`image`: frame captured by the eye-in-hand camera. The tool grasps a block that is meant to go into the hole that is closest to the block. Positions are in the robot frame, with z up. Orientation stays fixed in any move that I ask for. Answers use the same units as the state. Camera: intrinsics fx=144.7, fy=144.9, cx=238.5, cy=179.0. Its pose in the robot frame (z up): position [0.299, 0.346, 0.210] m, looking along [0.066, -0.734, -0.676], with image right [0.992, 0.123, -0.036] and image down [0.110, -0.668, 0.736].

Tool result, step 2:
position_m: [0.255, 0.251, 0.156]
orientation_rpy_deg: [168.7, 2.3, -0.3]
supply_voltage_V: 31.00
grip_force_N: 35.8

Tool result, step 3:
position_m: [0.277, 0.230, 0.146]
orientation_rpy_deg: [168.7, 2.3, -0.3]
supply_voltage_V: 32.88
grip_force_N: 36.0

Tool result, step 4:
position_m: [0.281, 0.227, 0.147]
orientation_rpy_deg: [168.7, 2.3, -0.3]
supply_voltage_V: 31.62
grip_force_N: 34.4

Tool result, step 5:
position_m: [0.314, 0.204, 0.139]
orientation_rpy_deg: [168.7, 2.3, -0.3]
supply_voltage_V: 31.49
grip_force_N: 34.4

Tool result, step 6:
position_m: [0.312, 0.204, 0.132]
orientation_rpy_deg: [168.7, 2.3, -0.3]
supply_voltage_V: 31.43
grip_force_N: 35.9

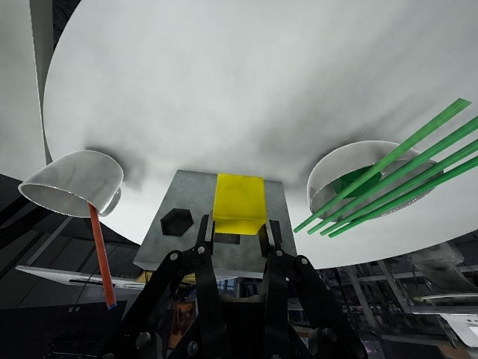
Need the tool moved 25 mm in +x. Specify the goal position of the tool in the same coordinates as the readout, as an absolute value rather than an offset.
[0.337, 0.204, 0.132]
